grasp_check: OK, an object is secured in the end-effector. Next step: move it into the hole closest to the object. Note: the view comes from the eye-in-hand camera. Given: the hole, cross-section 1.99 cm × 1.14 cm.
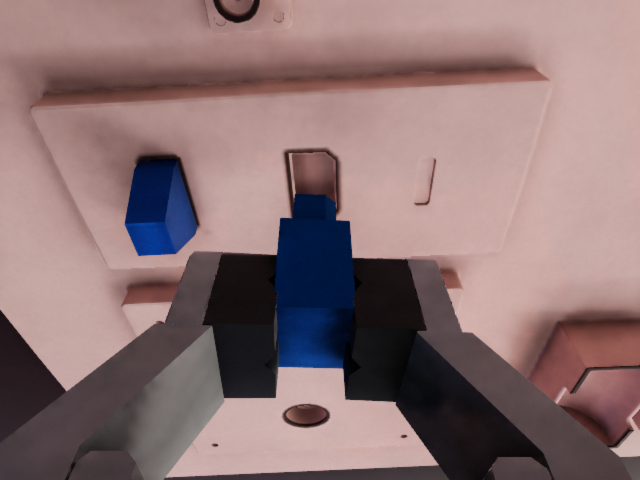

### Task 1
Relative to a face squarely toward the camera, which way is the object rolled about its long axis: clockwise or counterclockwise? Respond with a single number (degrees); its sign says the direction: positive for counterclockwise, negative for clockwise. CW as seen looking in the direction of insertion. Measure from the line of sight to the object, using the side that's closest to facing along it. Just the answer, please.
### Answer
-1
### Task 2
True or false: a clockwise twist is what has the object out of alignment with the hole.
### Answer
True
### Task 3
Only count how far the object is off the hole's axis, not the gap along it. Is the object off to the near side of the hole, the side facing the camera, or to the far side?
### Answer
near
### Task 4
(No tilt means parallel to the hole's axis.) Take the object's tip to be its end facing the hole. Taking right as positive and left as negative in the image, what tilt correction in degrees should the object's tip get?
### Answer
-2°
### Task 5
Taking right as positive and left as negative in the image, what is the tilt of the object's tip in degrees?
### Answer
2°
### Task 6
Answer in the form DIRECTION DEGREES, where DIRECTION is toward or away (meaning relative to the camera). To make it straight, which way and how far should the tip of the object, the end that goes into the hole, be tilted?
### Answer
away 10
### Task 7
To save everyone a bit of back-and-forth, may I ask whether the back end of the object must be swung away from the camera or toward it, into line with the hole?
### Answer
Toward
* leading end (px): (314,224)
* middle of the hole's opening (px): (314,187)
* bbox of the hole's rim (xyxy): [289, 152, 336, 219]
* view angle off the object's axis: 48°
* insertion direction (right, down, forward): [-0.03, -0.64, 0.77]
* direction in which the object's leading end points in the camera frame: [0.01, -0.77, 0.64]
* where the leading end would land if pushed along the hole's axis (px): (312,164)
